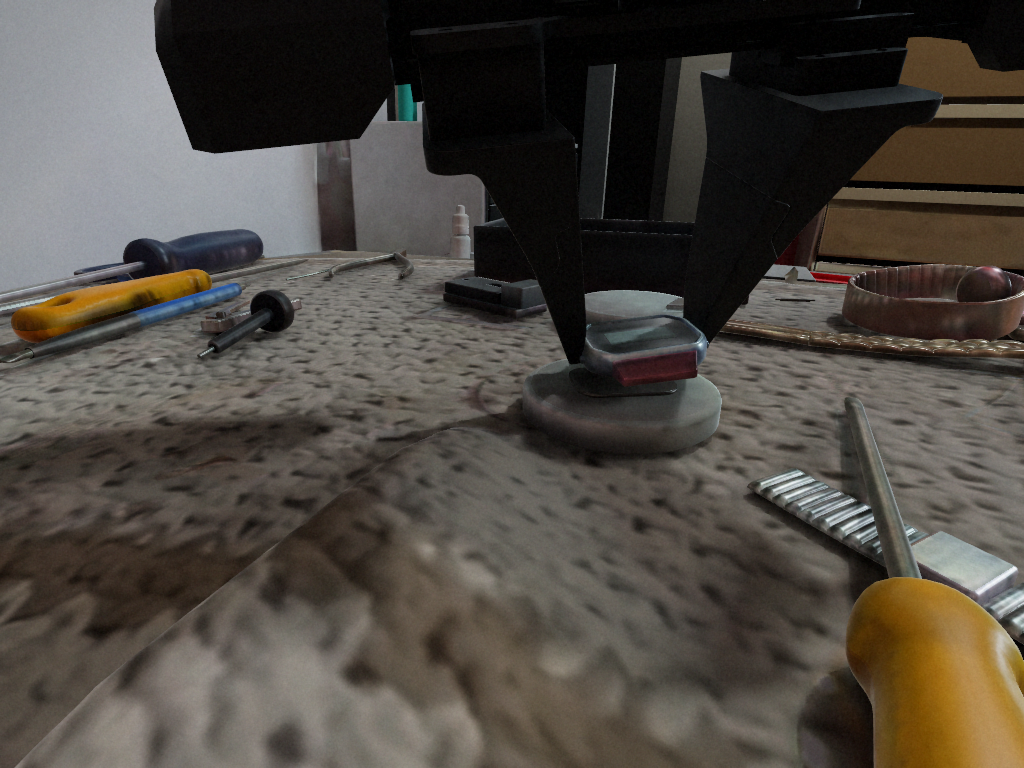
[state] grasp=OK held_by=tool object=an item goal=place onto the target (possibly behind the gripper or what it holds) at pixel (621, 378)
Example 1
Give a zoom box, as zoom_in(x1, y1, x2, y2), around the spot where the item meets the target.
zoom_in(540, 220, 780, 460)
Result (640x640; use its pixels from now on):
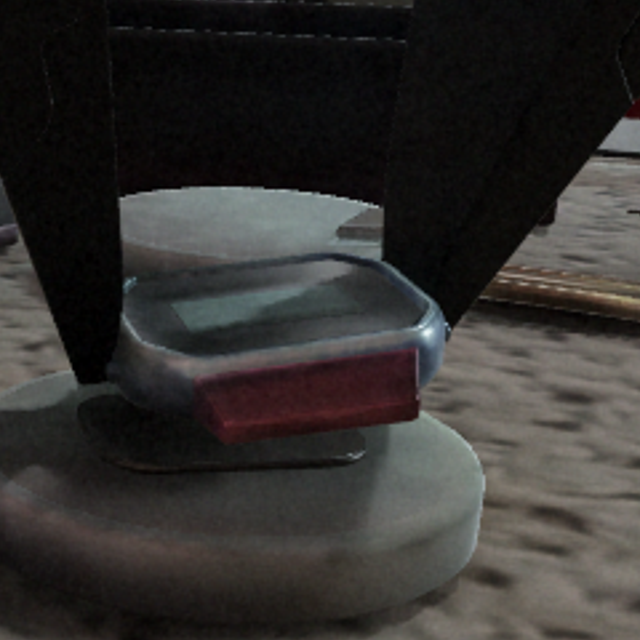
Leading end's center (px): (264, 363)
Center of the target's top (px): (217, 423)
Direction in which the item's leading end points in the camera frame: [0.08, 0.90, 0.43]
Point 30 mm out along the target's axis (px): (238, 149)
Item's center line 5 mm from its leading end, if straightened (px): (267, 320)
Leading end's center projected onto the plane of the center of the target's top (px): (260, 407)
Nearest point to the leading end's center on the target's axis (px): (221, 378)

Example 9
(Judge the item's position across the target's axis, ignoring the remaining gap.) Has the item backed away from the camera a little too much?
Yes

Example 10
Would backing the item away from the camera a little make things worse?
Yes

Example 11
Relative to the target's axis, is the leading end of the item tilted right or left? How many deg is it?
4 deg right

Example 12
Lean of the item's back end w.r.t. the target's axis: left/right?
Left

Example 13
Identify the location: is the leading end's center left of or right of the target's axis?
Right

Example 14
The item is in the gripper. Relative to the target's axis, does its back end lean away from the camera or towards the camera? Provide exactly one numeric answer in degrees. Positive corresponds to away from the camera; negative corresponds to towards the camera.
-6

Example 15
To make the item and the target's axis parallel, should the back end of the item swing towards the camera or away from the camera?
Away
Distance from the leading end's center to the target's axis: 7.8 mm
